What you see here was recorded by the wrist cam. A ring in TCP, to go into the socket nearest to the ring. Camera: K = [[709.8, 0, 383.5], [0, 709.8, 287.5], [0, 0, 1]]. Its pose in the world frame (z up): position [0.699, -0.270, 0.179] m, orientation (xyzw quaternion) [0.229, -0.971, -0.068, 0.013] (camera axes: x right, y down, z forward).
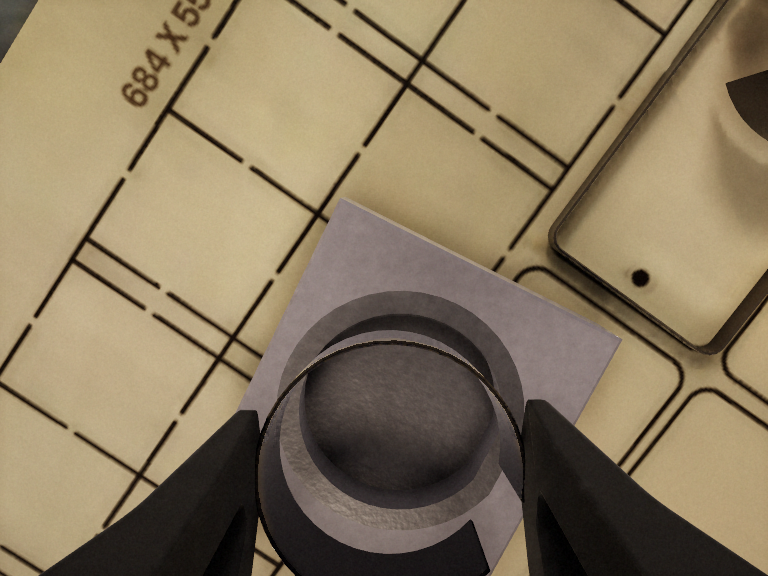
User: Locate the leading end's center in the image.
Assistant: [389, 444]

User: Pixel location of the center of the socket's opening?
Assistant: [400, 413]

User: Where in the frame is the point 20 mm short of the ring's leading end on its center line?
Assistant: [390, 472]

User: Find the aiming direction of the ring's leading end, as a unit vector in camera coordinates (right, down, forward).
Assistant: [0.00, -0.01, 1.00]

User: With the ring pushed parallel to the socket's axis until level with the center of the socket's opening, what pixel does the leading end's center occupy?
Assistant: [389, 401]

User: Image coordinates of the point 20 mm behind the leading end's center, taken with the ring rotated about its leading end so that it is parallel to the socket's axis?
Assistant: [390, 487]

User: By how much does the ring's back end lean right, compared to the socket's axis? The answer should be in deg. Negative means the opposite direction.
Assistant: 0.3

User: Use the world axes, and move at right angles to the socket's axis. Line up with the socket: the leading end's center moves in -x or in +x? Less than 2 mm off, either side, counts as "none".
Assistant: -x

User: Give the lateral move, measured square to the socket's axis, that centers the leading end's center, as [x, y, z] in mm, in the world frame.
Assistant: [-3.4, 1.4, 0.0]

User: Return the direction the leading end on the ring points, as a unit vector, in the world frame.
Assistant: [-0.06, 0.11, -0.99]

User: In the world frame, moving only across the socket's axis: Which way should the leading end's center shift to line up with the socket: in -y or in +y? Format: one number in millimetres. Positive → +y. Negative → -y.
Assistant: 1.4

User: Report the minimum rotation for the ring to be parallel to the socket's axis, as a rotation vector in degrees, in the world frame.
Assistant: [-7, -3, 0]

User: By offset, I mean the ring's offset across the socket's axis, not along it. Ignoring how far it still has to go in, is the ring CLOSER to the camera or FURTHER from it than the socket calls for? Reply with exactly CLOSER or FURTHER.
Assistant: CLOSER

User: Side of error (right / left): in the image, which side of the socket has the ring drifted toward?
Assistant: Left

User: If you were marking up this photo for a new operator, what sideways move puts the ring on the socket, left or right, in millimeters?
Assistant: Right, 2.4 mm

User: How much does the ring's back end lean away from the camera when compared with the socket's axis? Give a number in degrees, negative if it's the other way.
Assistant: -7.2
